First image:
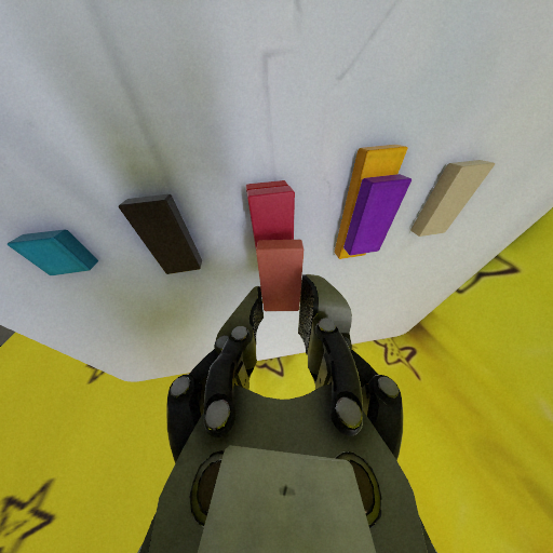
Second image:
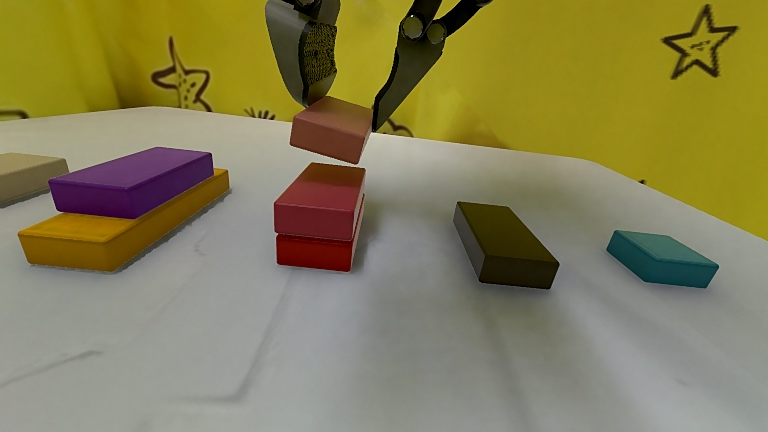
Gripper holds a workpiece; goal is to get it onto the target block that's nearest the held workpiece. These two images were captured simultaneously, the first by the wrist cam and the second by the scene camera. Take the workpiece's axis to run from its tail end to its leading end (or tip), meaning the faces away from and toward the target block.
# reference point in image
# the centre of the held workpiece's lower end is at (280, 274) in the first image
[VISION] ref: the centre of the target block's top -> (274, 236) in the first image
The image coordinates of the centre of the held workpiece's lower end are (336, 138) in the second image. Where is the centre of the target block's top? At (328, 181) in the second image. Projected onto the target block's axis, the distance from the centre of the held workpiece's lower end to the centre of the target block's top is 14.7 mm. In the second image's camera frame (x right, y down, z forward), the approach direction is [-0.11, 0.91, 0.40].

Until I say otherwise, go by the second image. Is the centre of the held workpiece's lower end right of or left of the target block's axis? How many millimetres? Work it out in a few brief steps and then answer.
Leading end at (336, 138), target block at (328, 181)
Gap along the axis ≈ 14.7 mm
Pushed straight on, it lands at (335, 167)
Its miss has a component of 6.4 px right
Scale that way ≈ 2.13 px/mm
Offset = 6.4 / 2.13 = 3.0 mm
Final answer: 3.0 mm right
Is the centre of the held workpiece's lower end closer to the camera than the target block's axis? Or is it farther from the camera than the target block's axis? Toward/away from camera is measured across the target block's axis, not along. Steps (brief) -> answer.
The second image: leading end at (336, 138), target block at (328, 181)
The first image: leading end at (280, 274), target block at (274, 236)
Let g be the gap along the axis, d the offset away from the second image's camera, and s the offset to the right in the second image
s ≈ 3.0 mm
In the second image it looks 21.5 mm out along the axis: 0.95 g + 0.31 d = 21.5
In the first image it looks 28.1 mm out along the axis: 0.53 g + 0.85 d - 0.04 s = 28.1
Solving: g = 14.8 mm, d = 24.0 mm
Final answer: farther
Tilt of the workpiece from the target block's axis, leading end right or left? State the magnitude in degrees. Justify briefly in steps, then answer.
Leading end at (336, 138)
10 mm back along its center line: (341, 118)
If it were straight, that would be at (337, 117)
The difference has a component of 3.4 px right
At about 2.12 px/mm, that's 3.4 / 2.12 = 1.6 mm
Its tail end leans asin(1.6 / 10) = 9° that way, so its leading end points left
Final answer: 9° left
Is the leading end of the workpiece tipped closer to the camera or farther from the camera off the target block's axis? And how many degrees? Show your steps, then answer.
If it were straight, the workpiece would be seen about 79° from end-on
It's seen about 73° from end-on
Its tail end leans 79 - 73 = 6° closer to the camera, so its leading end points farther from the camera
Final answer: 6° farther
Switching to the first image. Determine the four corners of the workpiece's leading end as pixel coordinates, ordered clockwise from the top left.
(257, 239), (302, 238), (297, 300), (264, 300)
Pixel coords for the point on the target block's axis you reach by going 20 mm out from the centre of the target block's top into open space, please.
(279, 252)
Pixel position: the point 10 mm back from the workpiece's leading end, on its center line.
(280, 282)
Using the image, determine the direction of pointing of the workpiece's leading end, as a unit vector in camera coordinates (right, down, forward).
[0.01, -0.64, 0.77]
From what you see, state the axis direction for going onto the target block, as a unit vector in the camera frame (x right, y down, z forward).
[-0.17, -0.69, 0.71]
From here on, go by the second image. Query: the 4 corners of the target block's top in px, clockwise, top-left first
(310, 161), (366, 167), (355, 211), (271, 202)
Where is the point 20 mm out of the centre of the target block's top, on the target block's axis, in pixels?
(330, 135)
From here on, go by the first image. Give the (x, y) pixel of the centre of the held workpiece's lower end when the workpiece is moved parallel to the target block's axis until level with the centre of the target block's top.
(277, 262)
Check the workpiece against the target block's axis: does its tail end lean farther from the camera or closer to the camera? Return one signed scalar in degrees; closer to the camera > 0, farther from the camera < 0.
6
